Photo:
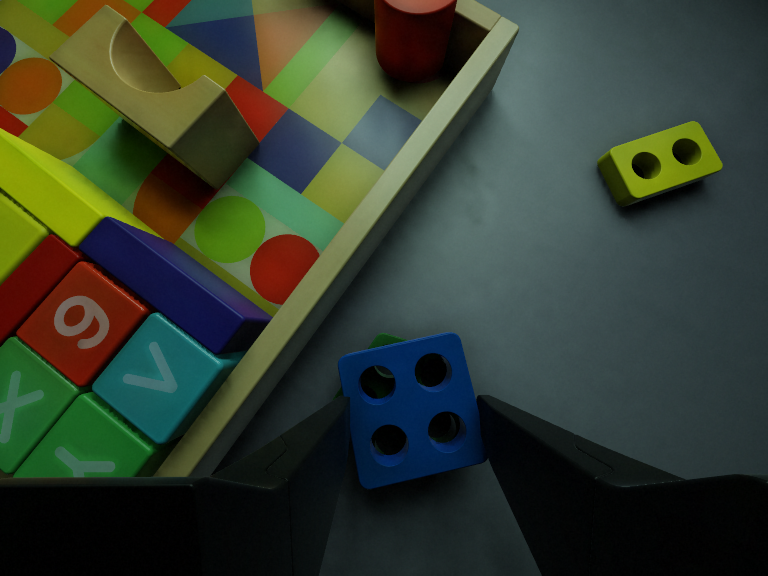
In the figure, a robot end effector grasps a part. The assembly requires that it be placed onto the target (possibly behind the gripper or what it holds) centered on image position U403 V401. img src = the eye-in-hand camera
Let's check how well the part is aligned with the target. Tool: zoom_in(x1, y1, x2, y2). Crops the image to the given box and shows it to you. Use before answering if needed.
zoom_in(230, 230, 540, 540)
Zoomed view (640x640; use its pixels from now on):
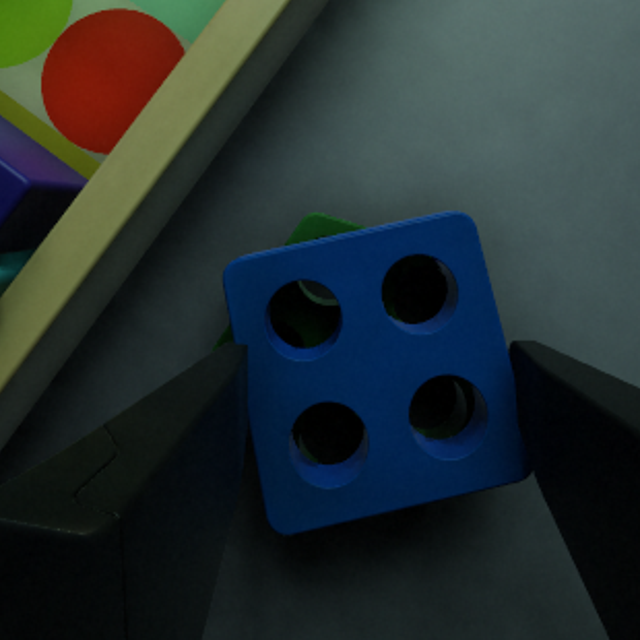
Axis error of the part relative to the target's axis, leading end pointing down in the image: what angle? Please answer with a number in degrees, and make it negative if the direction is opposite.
0.0
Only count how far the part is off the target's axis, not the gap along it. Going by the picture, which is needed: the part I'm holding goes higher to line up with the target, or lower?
lower
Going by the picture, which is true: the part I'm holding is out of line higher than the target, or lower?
higher
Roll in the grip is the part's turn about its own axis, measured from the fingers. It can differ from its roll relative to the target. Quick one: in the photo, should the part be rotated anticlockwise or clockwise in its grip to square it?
It should be rotated clockwise in its grip.
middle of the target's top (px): (358, 354)
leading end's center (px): (370, 355)
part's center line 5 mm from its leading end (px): (373, 362)
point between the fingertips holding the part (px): (370, 373)
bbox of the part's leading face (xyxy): [226, 207, 523, 514]
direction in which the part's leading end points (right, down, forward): [0.00, 0.15, 0.99]
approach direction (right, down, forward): [0.00, 0.15, 0.99]
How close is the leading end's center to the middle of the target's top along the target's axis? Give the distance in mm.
Unclear from nearly end-on: about 0 to 12 mm. A side view would settle it.
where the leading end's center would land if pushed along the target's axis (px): (368, 350)
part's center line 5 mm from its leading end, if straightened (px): (373, 362)
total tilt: 0.3 deg
